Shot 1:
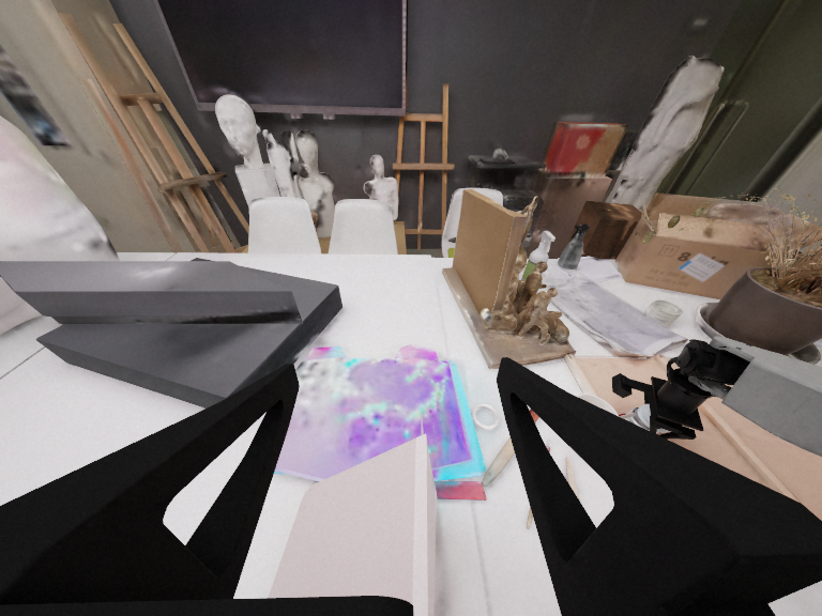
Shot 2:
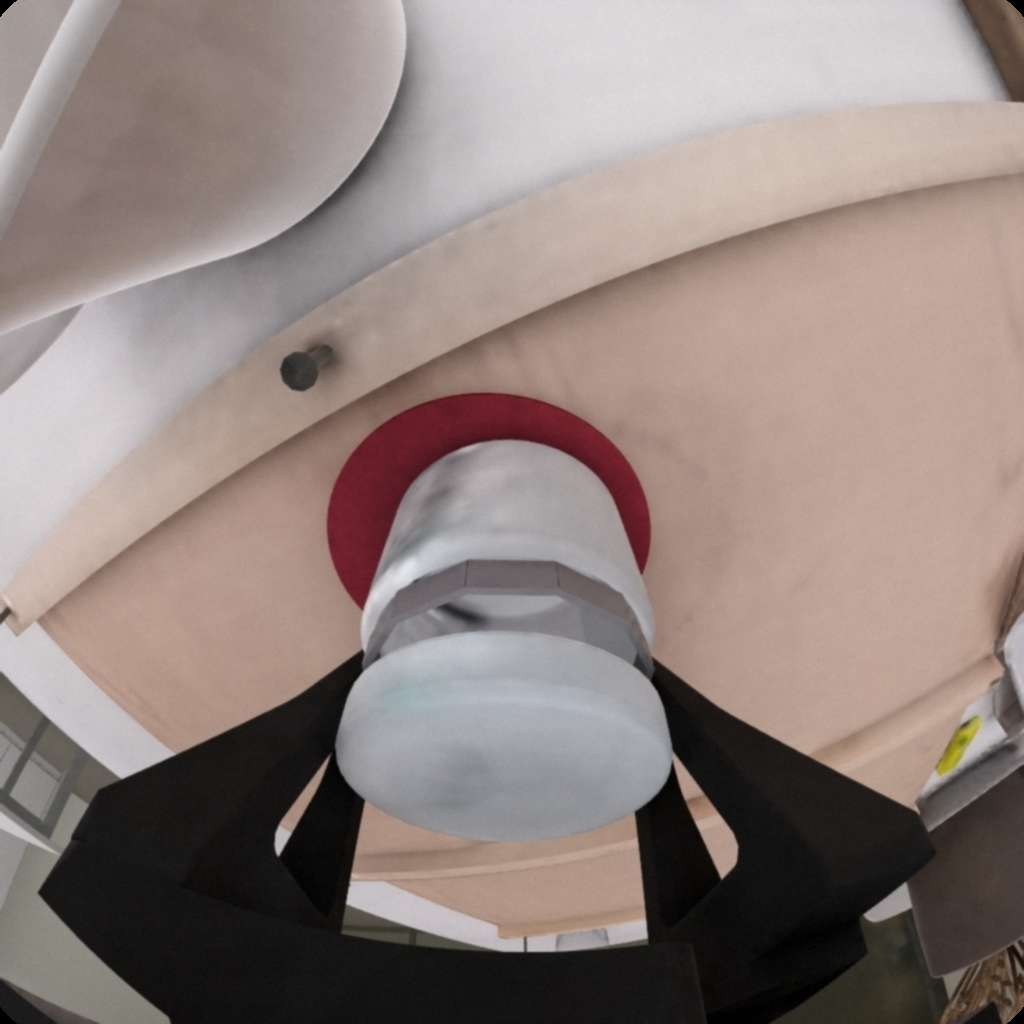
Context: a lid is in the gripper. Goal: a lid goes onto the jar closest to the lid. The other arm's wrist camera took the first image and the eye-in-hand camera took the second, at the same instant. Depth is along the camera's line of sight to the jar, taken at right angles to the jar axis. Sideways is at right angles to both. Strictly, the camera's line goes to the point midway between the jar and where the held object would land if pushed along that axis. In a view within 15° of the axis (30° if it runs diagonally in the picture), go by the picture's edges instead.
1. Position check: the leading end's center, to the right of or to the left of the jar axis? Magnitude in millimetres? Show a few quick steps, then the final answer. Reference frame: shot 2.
Leading end at [504, 739], jar at [508, 695]
Gap along the axis ≈ 4.9 mm
Pushed straight on, it lands at [504, 719]
Its miss has a component of 4.2 px to the left
Scale that way ≈ 5.25 px/mm
Offset = 4.2 / 5.25 = 0.8 mm
So: 0.8 mm left
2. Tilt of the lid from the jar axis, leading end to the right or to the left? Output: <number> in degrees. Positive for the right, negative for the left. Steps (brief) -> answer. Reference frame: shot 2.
Leading end at [504, 739]
10 mm back along its center line: [503, 785]
If it were straight, that would be at [504, 785]
The difference has a component of 1.3 px to the left
At about 5.64 px/mm, that's 1.3 / 5.64 = 0.2 mm
Its rear end leans asin(0.2 / 10) = 1° that way, so its leading end points to the right
So: 1
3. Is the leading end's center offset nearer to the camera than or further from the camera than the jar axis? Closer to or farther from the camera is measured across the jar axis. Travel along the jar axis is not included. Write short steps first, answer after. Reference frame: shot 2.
Shot 2: leading end at [504, 739], jar at [508, 695]
Shot 1: leading end at [653, 418], jar at [647, 418]
Let g be the gap along the axis, d the offset away from shot 2's camera, and s the offset to the right in shot 2
s ≈ -0.8 mm
In shot 2 it looks 8.8 mm out along the axis: 0.8 g + 0.6 d = 8.8
In shot 1 it looks 7.0 mm across the axis (down is positive): 0.8 d - 0.6 s = 7.0
Solving: g = 4.9 mm, d = 8.1 mm
So: further
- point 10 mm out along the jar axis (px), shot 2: [508, 740]
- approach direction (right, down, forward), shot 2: [-0.01, -0.52, 0.85]
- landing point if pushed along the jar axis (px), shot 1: [652, 419]
